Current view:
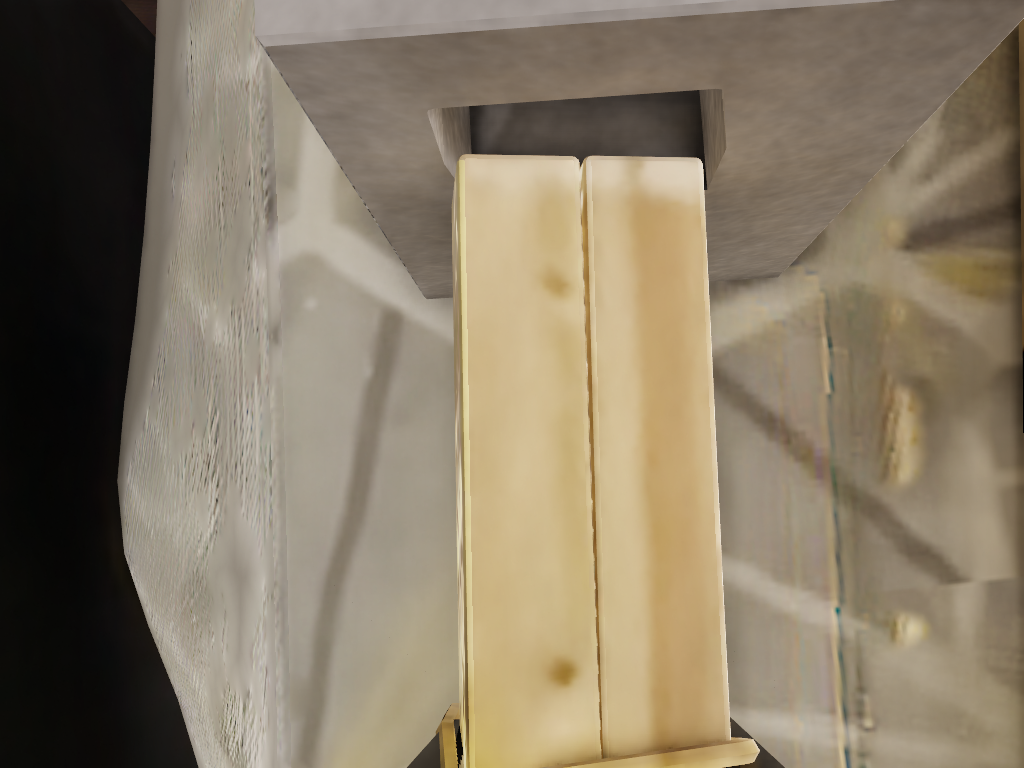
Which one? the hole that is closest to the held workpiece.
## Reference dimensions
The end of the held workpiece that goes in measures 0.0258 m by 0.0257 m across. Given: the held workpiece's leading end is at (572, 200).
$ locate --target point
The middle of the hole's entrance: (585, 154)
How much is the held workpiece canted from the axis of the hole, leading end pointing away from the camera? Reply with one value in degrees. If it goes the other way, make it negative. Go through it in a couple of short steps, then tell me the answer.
If it were straight, the held workpiece would be seen about 73° from end-on
It's seen about 70° from end-on
Its tail end leans 73 - 70 = 3° closer to the camera, so its leading end points farther from the camera
Answer: 3

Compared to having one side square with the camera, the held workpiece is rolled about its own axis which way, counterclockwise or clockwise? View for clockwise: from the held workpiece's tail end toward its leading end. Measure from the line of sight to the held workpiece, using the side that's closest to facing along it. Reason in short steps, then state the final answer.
Across its leading end, its midline runs from (451, 198) to (691, 202)
Square to the camera, that would run from (452, 205) to (695, 194)
So it's rolled about 10° clockwise
Answer: Clockwise

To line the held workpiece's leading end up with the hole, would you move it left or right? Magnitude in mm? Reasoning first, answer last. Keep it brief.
Leading end at (572, 200), hole at (585, 154)
Gap along the axis ≈ 3.5 mm
Pushed straight in, it lands at (570, 168)
Its miss has a component of 15.4 px left
Scale that way ≈ 9.58 px/mm
Offset = 15.4 / 9.58 = 1.6 mm
Answer: Right, 1.6 mm

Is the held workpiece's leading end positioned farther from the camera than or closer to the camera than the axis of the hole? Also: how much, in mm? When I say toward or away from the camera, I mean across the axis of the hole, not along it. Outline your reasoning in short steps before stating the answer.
Leading end at (572, 200), hole at (585, 154)
Gap along the axis ≈ 3.5 mm
Pushed straight in, it lands at (570, 168)
Its miss has a component of 12.0 px farther from the camera
Scale that way ≈ 3.23 px/mm
Offset = 12.0 / 3.23 = 3.7 mm
Answer: Farther, 3.7 mm

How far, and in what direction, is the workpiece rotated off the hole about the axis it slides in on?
8 degrees clockwise
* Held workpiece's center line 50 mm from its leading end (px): (588, 688)
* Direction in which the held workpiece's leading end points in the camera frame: [-0.02, -0.99, 0.16]
